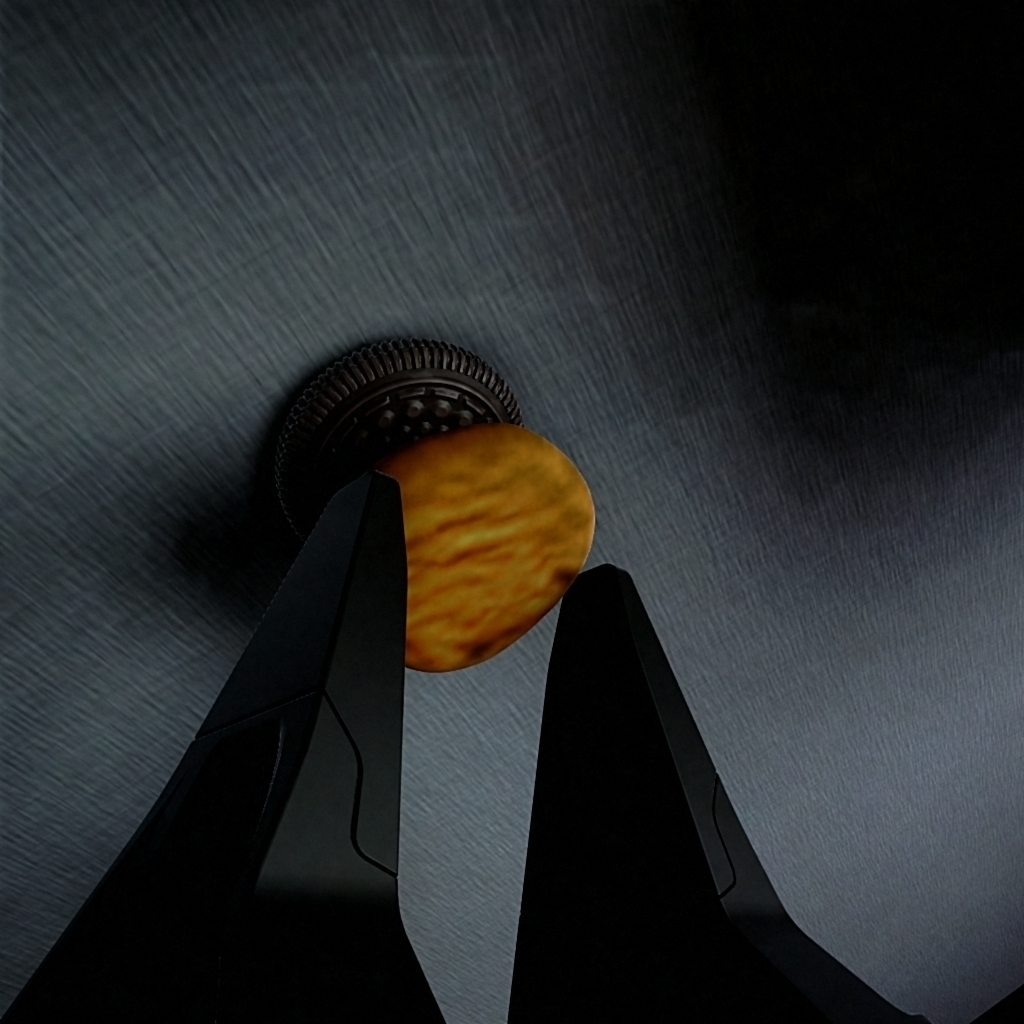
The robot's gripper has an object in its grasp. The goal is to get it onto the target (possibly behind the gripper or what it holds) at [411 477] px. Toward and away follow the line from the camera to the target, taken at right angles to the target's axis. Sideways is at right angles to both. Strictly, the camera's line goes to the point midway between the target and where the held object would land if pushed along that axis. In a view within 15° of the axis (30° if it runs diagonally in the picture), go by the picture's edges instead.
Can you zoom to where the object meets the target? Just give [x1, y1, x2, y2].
[190, 280, 660, 750]
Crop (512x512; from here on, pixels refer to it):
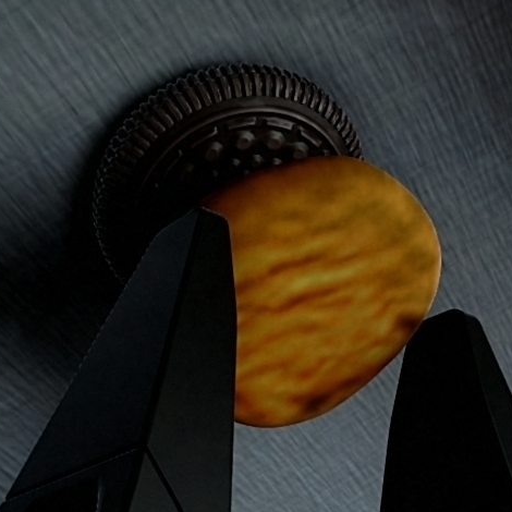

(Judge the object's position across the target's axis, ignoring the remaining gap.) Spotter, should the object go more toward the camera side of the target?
Yes
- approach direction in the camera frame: [-0.40, -0.53, 0.74]
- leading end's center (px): (289, 286)
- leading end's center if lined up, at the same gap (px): (279, 276)
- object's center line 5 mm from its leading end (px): (302, 306)
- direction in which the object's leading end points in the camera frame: [-0.42, -0.52, 0.75]
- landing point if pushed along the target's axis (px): (250, 225)
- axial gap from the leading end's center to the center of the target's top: 17 mm
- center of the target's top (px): (240, 215)
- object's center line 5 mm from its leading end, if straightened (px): (302, 306)
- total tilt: 1°
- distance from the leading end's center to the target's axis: 3 mm
